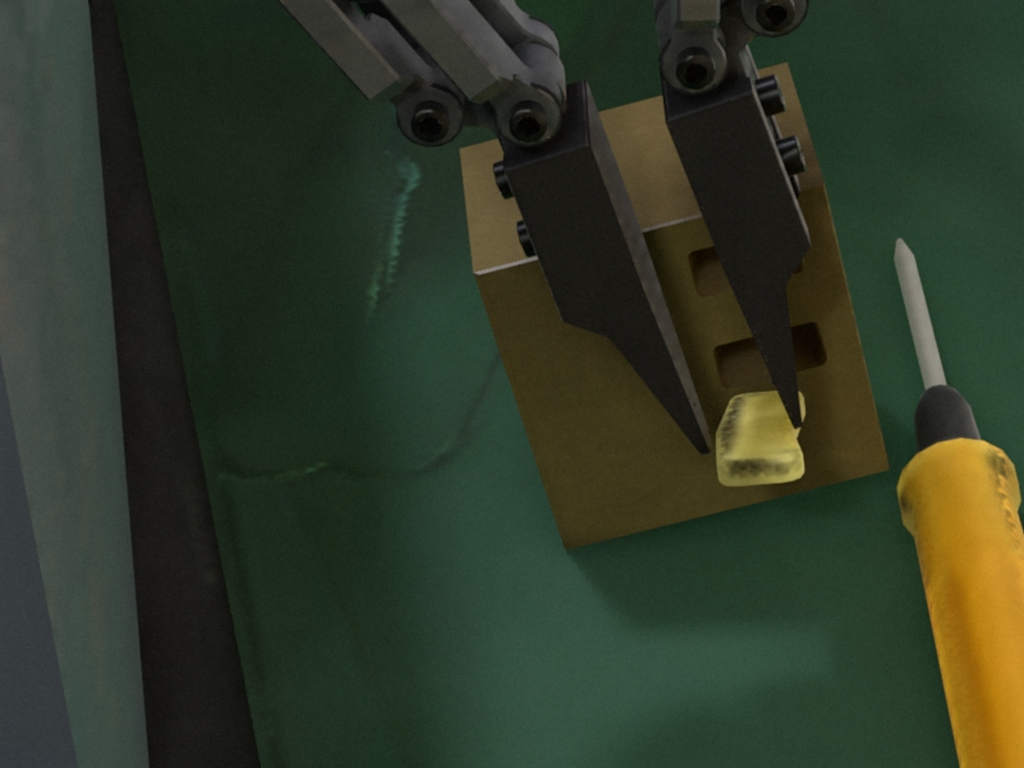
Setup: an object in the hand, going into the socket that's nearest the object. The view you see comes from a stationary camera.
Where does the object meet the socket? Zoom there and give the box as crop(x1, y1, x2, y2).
crop(560, 190, 1020, 650)
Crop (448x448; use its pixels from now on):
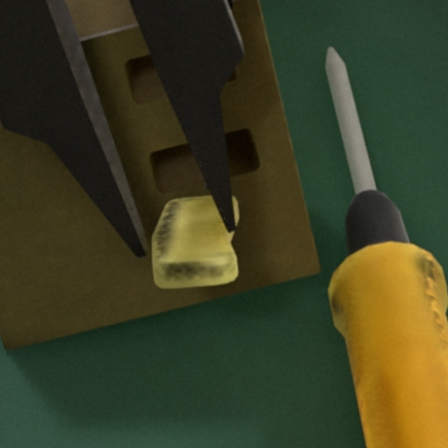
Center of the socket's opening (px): x=204, y=161
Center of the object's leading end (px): x=201, y=206
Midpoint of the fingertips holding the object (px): x=186, y=240
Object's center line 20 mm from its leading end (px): x=194, y=244
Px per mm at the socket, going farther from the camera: 4.9
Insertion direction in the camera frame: [-0.07, -0.59, 0.80]
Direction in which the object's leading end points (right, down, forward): [0.15, -0.28, 0.95]

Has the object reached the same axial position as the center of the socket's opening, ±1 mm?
No
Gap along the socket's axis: 0.0104 m
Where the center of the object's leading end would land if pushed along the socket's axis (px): x=192, y=168

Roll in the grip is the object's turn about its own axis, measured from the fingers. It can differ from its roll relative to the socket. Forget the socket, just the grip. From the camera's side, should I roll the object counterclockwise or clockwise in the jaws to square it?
counterclockwise

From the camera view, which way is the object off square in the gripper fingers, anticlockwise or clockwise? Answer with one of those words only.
clockwise

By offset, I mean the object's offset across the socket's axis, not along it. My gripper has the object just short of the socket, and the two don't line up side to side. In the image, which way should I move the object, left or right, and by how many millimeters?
Right, 2.2 mm

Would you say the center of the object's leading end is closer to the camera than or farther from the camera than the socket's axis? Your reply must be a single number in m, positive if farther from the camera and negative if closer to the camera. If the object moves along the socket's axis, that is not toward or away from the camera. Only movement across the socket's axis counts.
0.0009

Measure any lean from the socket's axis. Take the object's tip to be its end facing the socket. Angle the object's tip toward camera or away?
toward

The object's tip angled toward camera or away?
away

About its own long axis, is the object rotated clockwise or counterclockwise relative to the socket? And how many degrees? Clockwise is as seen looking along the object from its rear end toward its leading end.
6° clockwise

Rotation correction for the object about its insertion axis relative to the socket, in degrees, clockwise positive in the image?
-6

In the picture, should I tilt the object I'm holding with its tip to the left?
Yes

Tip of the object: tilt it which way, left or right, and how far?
7° to the left
